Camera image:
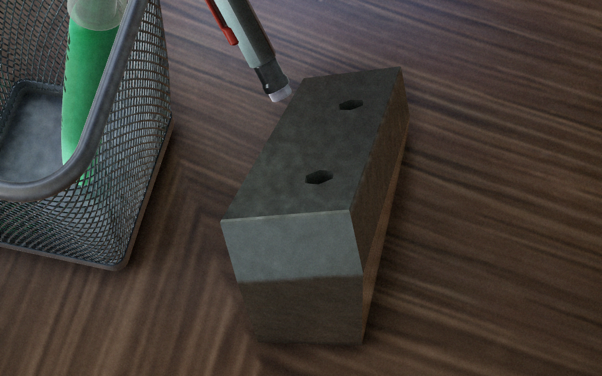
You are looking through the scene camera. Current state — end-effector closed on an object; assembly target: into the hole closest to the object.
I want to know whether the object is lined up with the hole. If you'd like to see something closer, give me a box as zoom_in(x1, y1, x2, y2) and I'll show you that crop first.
zoom_in(210, 50, 430, 270)
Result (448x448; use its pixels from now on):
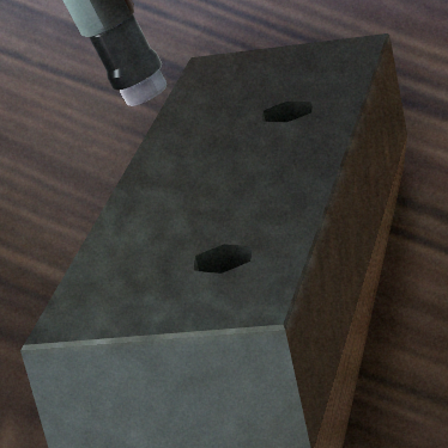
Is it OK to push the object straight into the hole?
No. Swing the object's rear end 14.2° right and 8.0° closer to the camera, pivoting on its leading end. Shift the object 5.1 mm right and 2.3 mm closer to the camera. Then slide it straight in.
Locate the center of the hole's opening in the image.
[222, 258]
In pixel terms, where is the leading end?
[148, 96]
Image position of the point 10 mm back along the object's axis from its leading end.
[115, 34]
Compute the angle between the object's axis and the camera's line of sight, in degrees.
78.4°
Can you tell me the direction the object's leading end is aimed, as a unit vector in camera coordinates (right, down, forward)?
[0.45, 0.84, 0.29]
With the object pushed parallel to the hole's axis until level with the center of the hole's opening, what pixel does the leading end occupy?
[187, 259]
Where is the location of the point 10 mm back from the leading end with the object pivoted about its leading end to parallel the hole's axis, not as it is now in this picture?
[132, 30]
